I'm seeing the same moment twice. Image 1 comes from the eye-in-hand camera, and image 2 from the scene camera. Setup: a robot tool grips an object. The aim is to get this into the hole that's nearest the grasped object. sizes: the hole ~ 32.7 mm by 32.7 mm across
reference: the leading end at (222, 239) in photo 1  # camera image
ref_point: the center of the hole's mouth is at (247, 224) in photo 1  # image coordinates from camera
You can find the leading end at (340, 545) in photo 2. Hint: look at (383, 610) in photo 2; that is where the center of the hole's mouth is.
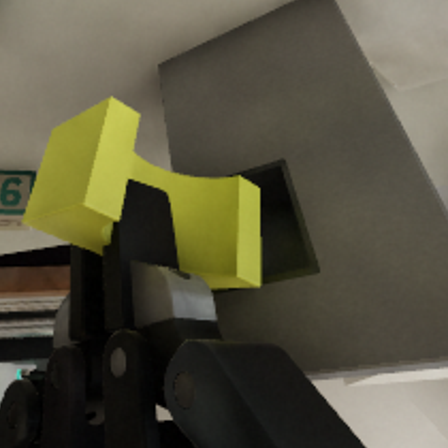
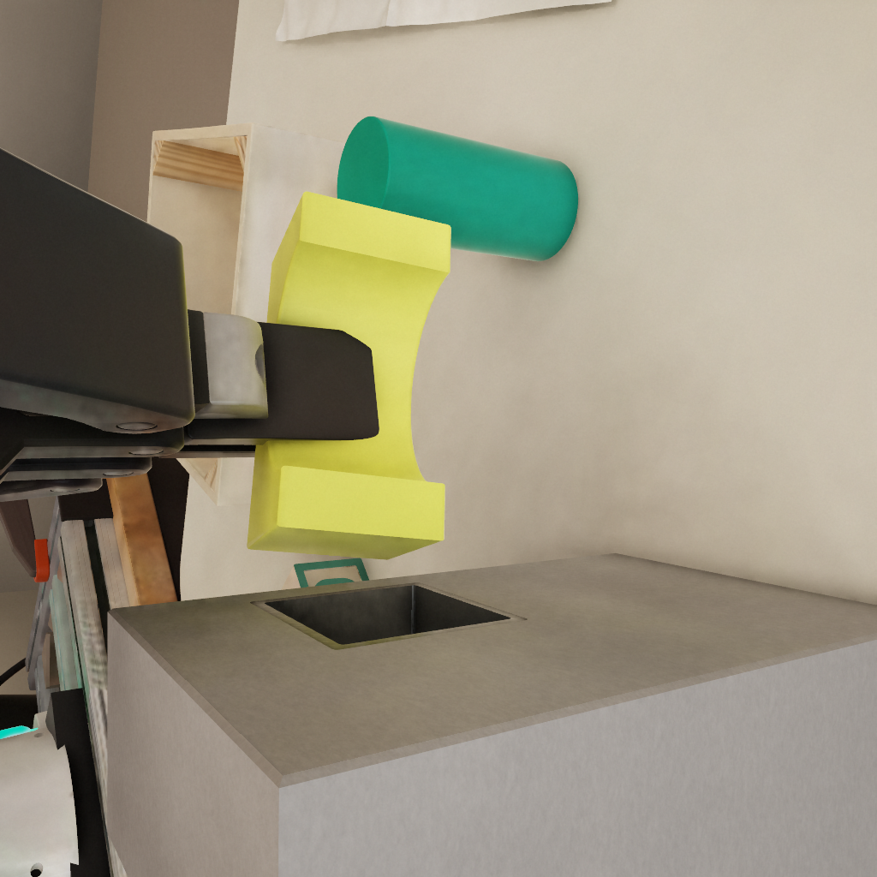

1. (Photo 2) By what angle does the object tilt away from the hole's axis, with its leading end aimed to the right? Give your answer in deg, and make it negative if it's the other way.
-2

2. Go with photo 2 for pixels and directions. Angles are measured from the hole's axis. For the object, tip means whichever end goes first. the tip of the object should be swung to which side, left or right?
right

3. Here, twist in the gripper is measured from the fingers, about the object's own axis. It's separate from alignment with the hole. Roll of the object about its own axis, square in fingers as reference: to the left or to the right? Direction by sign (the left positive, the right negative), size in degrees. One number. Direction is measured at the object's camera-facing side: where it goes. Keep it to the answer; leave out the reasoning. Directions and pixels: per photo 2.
11

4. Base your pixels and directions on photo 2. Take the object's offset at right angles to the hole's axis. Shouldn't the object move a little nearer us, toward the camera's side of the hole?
Yes

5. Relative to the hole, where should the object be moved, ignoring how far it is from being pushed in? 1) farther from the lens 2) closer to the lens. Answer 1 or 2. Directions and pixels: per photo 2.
2

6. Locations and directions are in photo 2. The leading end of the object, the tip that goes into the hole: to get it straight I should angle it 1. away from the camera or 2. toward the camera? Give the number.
1

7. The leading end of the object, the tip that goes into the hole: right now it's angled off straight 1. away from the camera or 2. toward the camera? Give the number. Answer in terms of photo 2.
2

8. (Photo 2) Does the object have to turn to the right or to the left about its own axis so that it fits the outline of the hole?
right
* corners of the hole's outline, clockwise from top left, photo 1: (196, 191), (280, 165), (311, 266), (212, 287)
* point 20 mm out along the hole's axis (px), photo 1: (221, 208)
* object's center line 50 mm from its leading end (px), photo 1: (97, 176)
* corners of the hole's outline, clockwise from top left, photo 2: (263, 602), (415, 584), (512, 618), (341, 645)
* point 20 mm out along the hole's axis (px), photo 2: (384, 498)
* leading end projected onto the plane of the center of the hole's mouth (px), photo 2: (339, 608)
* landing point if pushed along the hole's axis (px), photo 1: (236, 247)
